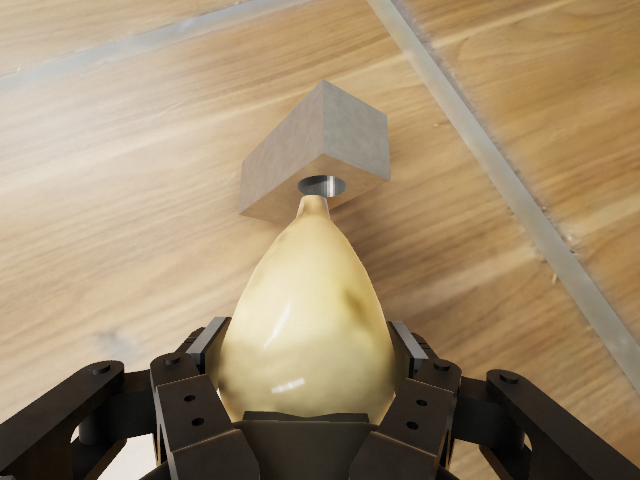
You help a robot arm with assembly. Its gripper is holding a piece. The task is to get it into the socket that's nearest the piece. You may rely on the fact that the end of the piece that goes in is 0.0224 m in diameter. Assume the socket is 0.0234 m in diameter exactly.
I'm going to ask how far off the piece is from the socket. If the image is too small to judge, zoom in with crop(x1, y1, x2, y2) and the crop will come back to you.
crop(190, 120, 420, 350)
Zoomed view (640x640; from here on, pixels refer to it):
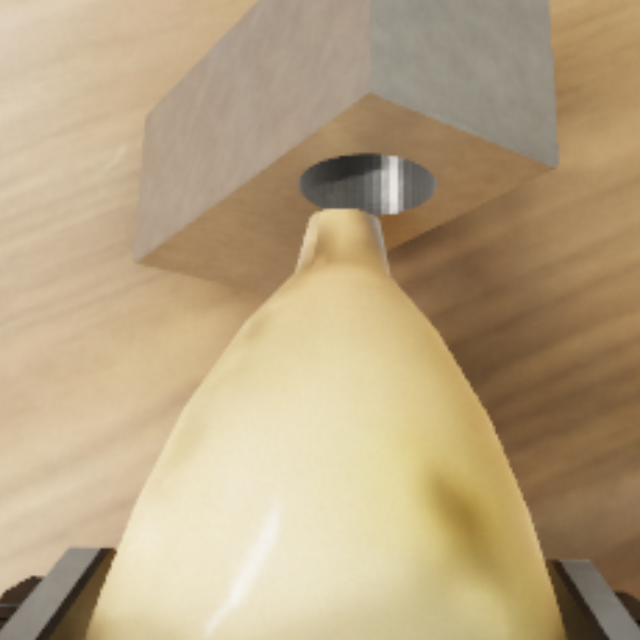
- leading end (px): (345, 217)
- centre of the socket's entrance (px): (367, 187)
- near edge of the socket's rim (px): (368, 153)
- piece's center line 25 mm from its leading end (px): (339, 360)
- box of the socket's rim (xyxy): [298, 153, 436, 215]
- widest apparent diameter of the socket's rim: 138 px
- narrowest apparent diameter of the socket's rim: 62 px
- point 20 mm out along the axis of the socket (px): (366, 298)
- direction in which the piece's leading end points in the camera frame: [0.03, -0.96, 0.29]
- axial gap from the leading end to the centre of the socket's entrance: 5.1 mm
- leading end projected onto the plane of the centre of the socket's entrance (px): (345, 190)

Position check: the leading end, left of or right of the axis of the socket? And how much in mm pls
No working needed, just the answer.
3.8 mm left

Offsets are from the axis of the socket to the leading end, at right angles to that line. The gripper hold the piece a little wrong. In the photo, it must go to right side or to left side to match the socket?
Right side

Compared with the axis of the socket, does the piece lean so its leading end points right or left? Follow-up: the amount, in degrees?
1° right
